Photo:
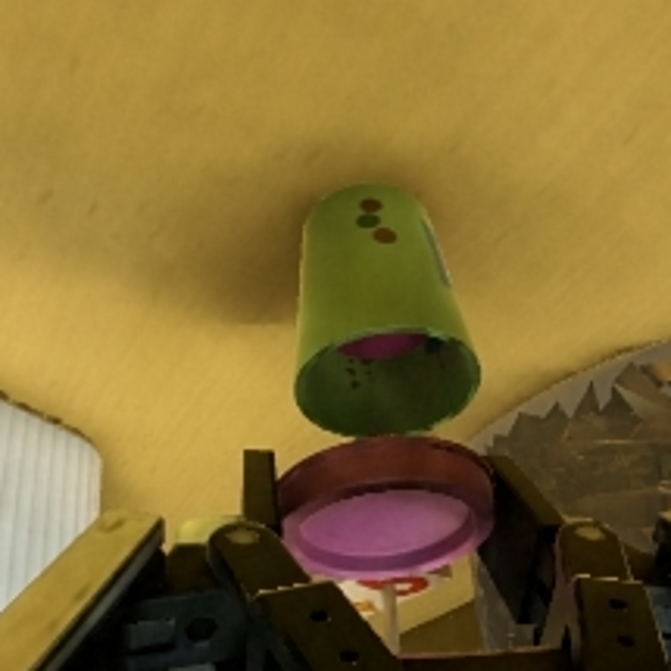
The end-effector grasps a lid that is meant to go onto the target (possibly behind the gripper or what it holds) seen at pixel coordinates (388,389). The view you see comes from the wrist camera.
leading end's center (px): (382, 498)
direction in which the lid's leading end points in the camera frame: [0.01, -0.77, 0.63]
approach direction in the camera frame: [0.02, -0.79, 0.62]
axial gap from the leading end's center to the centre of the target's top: 28.0 mm

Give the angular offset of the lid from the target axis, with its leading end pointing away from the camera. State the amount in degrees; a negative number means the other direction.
1

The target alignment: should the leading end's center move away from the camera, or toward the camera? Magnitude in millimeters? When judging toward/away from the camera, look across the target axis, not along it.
toward, 0.7 mm
